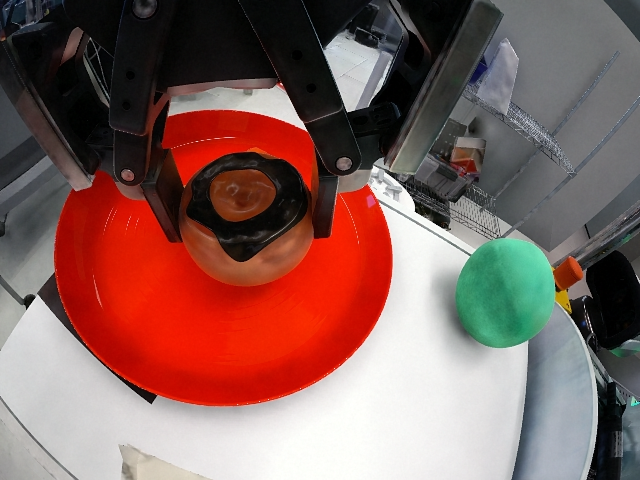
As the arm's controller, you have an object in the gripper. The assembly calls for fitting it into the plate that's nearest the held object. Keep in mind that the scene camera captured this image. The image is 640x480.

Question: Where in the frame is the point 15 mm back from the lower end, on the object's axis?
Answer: (244, 207)
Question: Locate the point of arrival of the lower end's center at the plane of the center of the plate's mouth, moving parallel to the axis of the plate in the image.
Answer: (247, 237)
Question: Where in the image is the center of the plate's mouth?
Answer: (226, 211)
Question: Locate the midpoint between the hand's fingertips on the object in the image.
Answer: (249, 230)
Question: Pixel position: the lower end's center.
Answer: (248, 229)
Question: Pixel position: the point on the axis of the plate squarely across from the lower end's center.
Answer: (227, 203)
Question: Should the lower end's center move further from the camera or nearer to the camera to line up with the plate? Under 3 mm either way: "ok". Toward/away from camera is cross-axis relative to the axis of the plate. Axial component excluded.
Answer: further
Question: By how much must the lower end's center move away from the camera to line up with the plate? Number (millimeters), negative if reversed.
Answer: +14.4
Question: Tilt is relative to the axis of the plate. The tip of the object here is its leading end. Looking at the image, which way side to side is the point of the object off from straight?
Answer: Right
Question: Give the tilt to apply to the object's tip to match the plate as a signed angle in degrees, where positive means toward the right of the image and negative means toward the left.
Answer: -12°
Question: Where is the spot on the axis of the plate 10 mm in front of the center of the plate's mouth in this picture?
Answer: (227, 198)
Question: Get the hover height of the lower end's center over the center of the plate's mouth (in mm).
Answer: 6.3
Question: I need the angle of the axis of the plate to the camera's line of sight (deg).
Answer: 39
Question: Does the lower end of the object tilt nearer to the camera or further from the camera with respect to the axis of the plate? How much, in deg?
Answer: 3° nearer
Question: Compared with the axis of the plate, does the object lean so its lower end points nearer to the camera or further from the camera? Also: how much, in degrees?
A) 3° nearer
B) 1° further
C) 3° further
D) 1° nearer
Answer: A
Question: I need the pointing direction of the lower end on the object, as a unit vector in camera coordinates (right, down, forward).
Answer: [-0.07, 0.59, 0.80]
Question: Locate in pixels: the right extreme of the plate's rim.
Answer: (387, 228)
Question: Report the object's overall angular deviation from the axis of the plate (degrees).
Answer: 13
